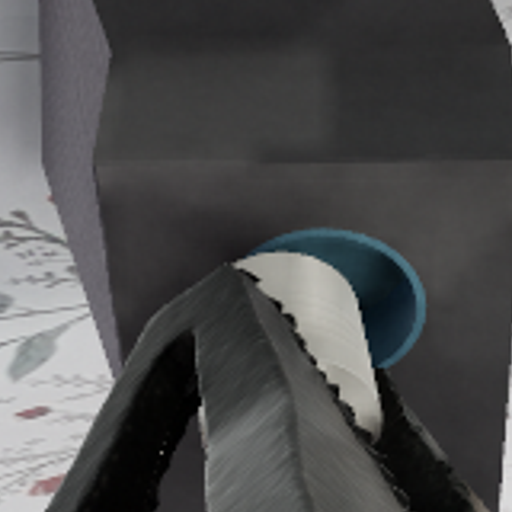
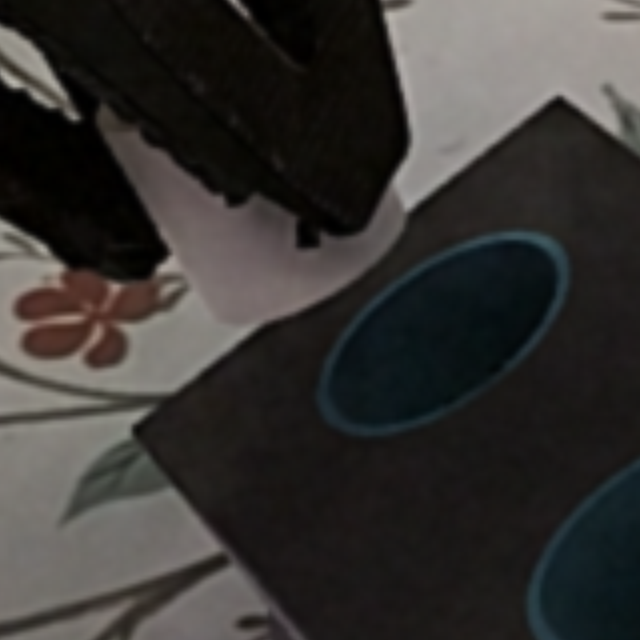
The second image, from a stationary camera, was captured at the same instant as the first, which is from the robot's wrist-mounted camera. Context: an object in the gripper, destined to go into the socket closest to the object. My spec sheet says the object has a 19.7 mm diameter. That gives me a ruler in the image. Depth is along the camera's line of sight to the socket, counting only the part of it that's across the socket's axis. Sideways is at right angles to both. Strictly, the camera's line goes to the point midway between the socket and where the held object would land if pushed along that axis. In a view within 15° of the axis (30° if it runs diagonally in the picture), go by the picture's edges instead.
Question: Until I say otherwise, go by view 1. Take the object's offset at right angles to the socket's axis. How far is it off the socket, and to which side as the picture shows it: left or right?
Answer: 5.7 mm to the left
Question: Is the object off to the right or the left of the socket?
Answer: It's off to the left.
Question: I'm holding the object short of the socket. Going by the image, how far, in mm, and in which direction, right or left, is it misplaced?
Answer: 5.7 mm, left
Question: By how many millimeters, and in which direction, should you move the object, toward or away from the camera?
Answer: 6.7 mm away from the camera
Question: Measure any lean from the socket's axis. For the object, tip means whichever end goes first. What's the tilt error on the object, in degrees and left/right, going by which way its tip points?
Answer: 6° left
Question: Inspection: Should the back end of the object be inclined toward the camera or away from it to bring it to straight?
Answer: The back end should be inclined 5° away from the camera.
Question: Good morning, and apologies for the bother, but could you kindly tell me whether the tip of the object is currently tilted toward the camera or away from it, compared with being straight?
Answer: Away
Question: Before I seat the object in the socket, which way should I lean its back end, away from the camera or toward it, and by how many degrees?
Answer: Away from the camera, by 5 degrees.
